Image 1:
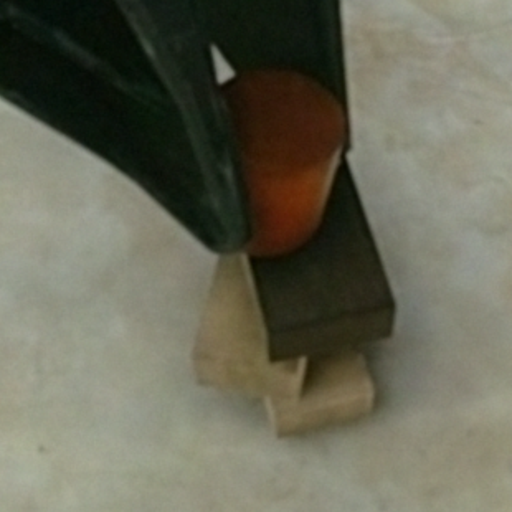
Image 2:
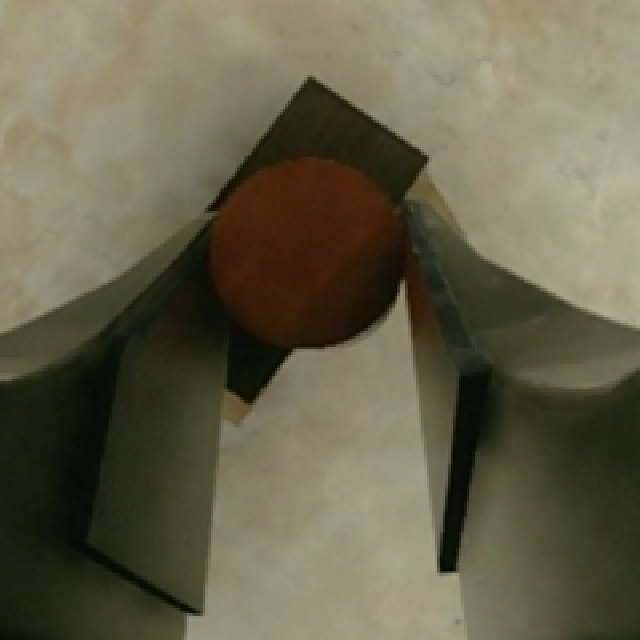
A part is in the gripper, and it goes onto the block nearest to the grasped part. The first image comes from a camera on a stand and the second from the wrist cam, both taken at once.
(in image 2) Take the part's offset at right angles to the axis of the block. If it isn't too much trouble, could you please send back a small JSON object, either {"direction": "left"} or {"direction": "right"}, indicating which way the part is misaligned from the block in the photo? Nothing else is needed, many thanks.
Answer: {"direction": "right"}
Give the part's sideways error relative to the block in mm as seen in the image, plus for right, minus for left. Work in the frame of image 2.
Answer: +7.4 mm
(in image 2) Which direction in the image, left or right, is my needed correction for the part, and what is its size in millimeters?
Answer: Left, 7.4 mm
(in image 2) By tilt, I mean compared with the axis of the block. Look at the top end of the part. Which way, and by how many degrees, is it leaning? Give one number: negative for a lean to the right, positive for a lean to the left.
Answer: +7°
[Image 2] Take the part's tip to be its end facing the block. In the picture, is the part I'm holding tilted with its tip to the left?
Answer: No
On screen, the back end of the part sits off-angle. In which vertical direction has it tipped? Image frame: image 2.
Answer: Up
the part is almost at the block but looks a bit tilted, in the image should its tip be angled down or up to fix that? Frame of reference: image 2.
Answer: its tip should be angled up.
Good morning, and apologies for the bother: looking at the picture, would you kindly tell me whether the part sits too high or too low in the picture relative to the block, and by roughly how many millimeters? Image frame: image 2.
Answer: Too low, by 7.1 mm
